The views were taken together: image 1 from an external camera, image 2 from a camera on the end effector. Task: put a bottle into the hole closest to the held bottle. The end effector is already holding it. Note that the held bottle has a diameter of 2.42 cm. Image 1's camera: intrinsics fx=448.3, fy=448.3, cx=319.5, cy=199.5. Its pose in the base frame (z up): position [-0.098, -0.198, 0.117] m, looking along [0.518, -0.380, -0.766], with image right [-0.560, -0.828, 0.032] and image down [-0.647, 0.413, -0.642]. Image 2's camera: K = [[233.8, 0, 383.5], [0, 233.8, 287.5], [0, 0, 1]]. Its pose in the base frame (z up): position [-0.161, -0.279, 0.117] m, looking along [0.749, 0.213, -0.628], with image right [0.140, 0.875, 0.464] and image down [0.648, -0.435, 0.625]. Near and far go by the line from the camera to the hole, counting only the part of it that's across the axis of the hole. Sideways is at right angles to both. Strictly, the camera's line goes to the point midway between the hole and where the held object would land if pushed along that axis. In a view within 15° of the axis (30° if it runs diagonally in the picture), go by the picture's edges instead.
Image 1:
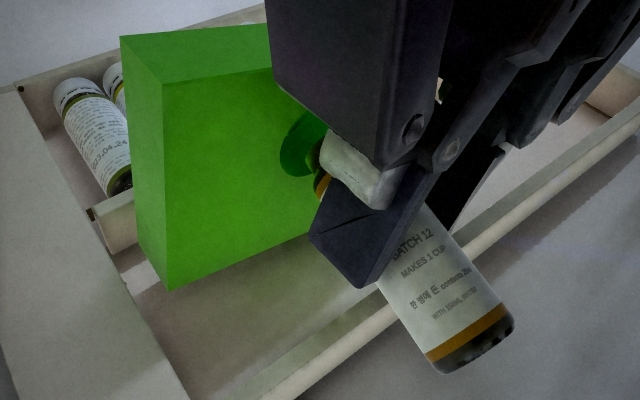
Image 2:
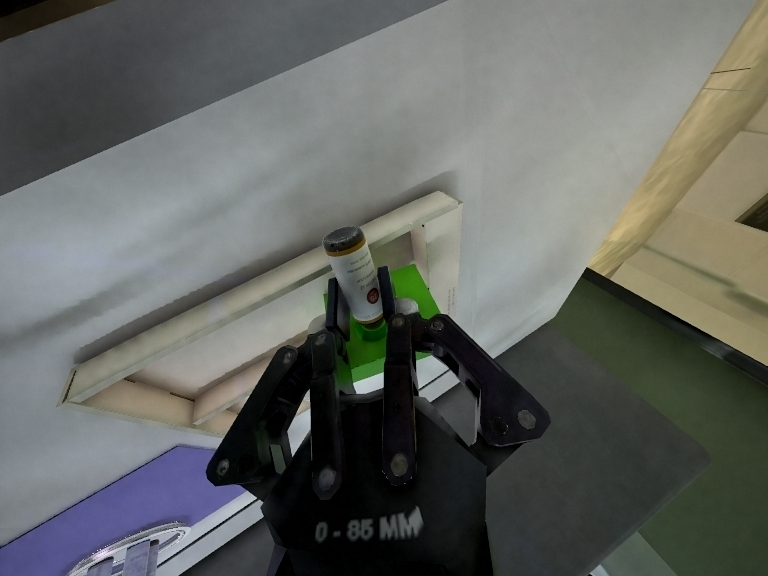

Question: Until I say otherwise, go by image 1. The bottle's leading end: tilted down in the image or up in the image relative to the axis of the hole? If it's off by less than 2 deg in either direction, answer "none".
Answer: Up
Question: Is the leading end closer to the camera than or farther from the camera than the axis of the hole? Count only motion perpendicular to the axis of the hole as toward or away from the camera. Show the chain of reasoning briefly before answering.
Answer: Image 1: leading end at (330, 147), hole at (317, 140)
Image 2: leading end at (373, 321), hole at (373, 324)
Let g be the gap along the axis, d the offset away from image 1's camera, and s the offset downward in image 1
s ≈ -1.2 mm
In image 1 it looks 4.4 mm out along the axis: 0.82 g + 0.58 d = 4.4
In image 2 it looks 0.9 mm across the axis (right is positive): -0.65 d + 0.76 s = 0.9
Solving: g = 7.3 mm, d = -2.8 mm
Answer: Closer
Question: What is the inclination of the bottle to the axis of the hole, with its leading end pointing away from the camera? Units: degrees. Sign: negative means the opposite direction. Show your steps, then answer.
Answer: If it were straight, the bottle would be seen about 57° from end-on
It's seen about 65° from end-on
Its rear end leans 65 - 57 = 8° farther from the camera, so its leading end points closer to the camera
Answer: -8
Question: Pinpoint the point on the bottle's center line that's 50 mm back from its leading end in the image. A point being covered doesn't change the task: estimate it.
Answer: (430, 284)
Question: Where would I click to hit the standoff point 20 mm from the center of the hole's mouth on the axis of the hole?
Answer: (358, 177)
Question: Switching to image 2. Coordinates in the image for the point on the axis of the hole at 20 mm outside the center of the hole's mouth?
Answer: (366, 309)
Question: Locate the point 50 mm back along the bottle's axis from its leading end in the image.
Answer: (352, 264)
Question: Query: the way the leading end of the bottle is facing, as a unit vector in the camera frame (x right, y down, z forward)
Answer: [0.23, 0.78, 0.59]
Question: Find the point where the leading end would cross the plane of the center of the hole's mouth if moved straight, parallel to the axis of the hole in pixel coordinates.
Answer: (375, 326)
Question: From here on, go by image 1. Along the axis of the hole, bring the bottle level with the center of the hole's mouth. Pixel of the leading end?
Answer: (316, 133)
